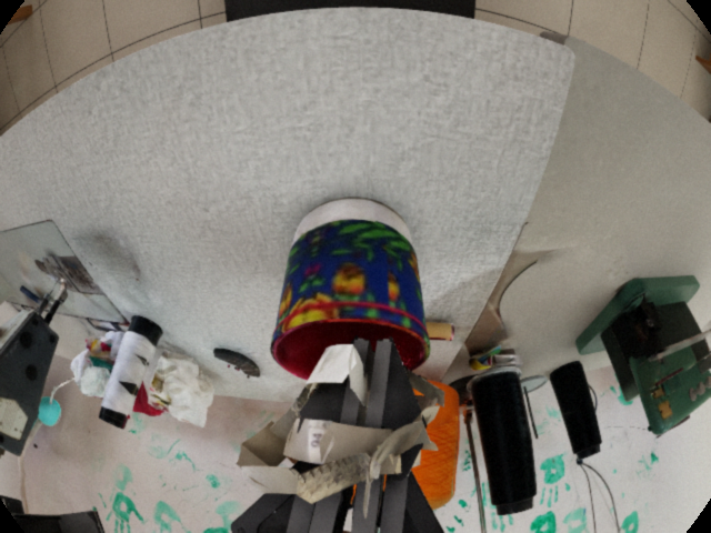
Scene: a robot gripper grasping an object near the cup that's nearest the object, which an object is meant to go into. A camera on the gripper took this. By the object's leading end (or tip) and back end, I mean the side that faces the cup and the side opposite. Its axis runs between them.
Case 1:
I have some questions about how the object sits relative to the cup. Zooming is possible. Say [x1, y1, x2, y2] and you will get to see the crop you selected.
[180, 163, 550, 533]
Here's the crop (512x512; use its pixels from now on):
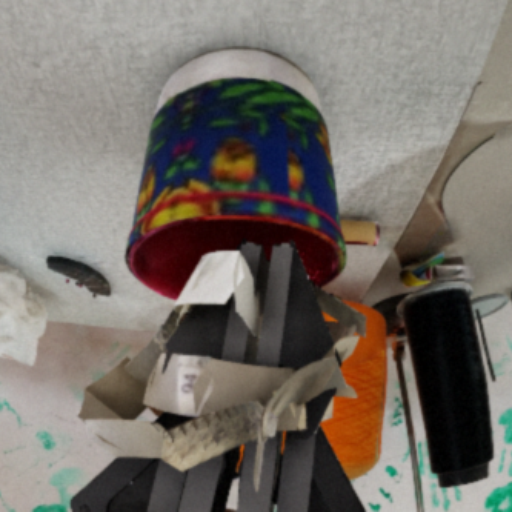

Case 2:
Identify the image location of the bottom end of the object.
[259, 297]

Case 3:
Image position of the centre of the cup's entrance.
[235, 270]

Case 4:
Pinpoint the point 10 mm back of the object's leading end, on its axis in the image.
[259, 327]

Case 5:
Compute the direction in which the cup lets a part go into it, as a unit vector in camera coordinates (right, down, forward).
[0.00, -0.72, 0.69]

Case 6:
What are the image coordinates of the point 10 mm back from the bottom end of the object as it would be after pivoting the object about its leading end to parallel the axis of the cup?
[259, 326]

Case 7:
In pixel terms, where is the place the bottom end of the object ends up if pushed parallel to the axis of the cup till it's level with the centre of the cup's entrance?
[258, 253]

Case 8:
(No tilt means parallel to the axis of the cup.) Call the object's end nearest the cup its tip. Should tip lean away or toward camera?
away

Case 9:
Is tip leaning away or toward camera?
toward

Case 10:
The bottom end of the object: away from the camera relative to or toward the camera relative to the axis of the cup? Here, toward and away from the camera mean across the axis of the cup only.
toward

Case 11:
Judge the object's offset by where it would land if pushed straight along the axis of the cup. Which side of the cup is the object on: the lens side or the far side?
the lens side
